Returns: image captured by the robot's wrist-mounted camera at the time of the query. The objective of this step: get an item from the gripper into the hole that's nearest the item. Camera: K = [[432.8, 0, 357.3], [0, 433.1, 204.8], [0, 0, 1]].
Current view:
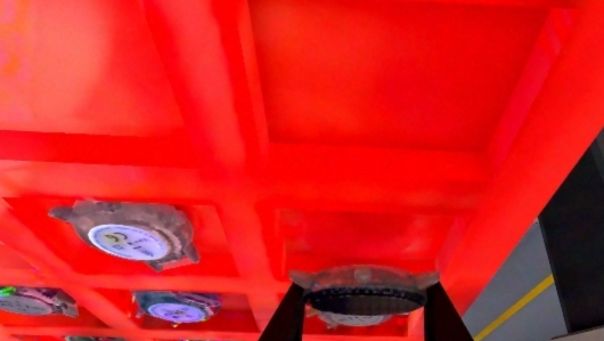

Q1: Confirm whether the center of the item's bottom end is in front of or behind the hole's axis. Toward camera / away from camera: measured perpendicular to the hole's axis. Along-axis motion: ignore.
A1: in front

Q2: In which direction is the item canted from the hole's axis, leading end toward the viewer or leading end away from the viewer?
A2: toward

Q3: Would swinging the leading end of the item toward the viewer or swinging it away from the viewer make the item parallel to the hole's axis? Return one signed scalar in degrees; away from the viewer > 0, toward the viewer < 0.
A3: 10

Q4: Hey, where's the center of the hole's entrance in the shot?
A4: (366, 251)

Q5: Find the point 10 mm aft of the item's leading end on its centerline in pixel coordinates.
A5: (364, 303)

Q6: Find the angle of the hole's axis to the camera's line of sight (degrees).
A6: 62

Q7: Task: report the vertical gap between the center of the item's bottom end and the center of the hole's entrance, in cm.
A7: 1.30
